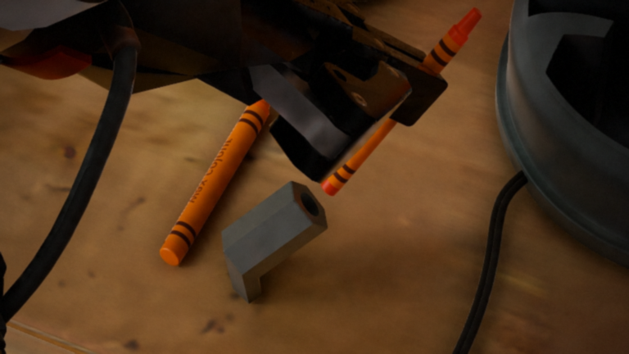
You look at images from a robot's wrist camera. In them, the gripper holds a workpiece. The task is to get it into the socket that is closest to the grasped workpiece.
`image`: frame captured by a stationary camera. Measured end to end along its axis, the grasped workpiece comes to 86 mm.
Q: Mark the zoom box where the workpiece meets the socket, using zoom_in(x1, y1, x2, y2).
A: zoom_in(260, 120, 390, 250)
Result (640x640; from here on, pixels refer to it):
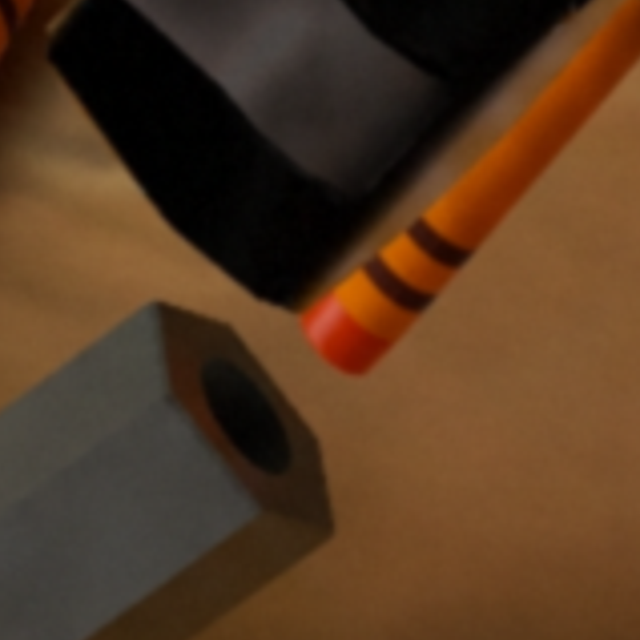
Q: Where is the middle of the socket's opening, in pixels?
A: (246, 416)
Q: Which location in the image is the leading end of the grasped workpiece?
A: (331, 344)
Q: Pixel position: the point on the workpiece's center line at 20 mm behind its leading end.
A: (496, 150)
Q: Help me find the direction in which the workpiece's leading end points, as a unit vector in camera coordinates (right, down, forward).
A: [-0.60, 0.71, 0.37]
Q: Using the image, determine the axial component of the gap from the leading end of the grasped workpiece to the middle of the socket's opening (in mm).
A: 9
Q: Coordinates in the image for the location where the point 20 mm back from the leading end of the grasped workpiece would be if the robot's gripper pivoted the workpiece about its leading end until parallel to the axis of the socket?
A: (540, 192)
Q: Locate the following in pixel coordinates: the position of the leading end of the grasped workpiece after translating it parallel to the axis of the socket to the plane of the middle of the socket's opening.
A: (241, 409)
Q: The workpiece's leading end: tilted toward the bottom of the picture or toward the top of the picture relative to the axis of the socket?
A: down
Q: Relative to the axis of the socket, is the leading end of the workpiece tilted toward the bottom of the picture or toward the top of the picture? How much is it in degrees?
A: 13 deg down
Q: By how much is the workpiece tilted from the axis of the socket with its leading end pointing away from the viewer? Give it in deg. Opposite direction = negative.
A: +3
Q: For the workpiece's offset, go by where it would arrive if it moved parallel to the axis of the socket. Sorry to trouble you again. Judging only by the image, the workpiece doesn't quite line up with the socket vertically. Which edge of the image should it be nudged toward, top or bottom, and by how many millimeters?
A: Bottom, 1 mm
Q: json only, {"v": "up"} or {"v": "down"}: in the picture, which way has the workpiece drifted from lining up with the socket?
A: {"v": "up"}
